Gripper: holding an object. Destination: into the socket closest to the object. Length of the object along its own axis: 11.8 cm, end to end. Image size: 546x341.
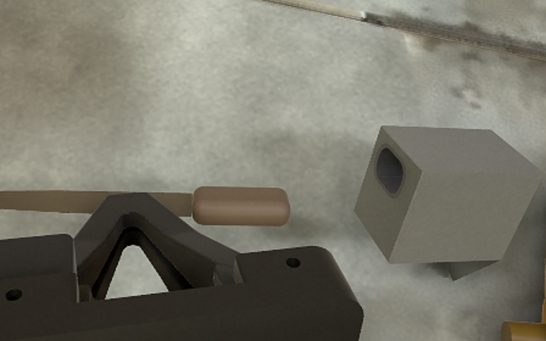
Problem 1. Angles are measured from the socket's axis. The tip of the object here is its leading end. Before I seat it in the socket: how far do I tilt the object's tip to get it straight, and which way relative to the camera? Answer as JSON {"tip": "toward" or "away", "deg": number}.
{"tip": "away", "deg": 12.8}
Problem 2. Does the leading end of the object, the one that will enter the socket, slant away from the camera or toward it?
toward
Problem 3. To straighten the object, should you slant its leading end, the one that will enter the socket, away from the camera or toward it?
away
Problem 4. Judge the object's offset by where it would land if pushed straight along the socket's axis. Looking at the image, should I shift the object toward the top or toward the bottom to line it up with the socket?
Shift it toward the top of the image.
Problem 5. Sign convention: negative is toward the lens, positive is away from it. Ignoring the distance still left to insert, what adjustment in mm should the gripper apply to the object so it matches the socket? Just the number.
-15.7
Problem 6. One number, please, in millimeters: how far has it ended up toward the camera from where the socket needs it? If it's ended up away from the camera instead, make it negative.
-15.7 mm
